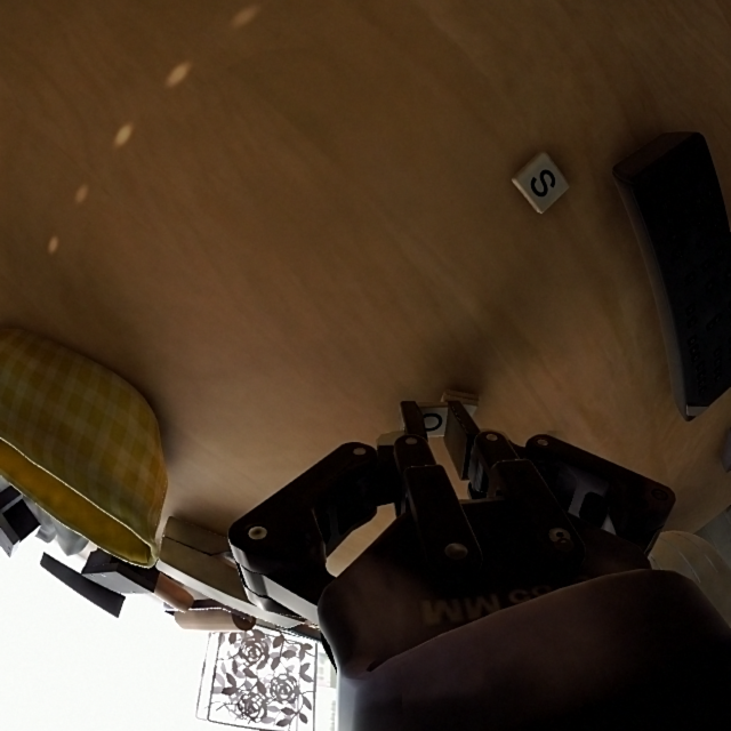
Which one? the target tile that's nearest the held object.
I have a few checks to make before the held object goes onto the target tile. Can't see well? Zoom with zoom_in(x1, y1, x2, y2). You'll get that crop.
zoom_in(360, 330, 540, 510)
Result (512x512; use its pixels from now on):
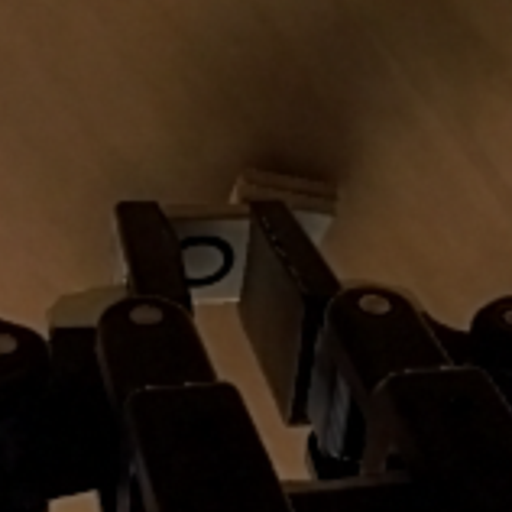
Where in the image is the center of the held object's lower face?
(195, 246)
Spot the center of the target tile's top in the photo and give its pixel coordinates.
(271, 245)
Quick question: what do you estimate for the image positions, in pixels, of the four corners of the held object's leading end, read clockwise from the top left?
(144, 201), (257, 199), (242, 288), (136, 291)
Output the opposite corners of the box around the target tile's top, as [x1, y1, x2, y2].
[202, 194, 341, 291]
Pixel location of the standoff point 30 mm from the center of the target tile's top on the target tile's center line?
(311, 374)
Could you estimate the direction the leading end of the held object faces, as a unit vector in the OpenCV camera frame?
[-0.02, -0.48, 0.88]
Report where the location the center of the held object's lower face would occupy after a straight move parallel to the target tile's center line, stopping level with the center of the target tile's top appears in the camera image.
(193, 236)
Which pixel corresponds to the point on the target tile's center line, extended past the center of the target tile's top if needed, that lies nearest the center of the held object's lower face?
(274, 256)
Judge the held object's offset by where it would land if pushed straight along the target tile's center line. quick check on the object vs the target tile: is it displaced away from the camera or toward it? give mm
toward the camera, 7.2 mm
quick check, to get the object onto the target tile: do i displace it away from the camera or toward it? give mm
away from the camera, 7.2 mm
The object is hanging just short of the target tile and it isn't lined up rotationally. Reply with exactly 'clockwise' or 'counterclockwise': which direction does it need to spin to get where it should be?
clockwise
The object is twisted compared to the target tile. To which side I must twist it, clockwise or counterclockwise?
Clockwise
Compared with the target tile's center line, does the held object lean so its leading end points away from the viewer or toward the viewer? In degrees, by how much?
4.2° away
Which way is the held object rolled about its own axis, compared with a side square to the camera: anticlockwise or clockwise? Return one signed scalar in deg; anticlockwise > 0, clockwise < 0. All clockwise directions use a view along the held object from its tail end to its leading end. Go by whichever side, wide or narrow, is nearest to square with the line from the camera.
-18.0
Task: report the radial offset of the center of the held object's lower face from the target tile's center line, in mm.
14.5
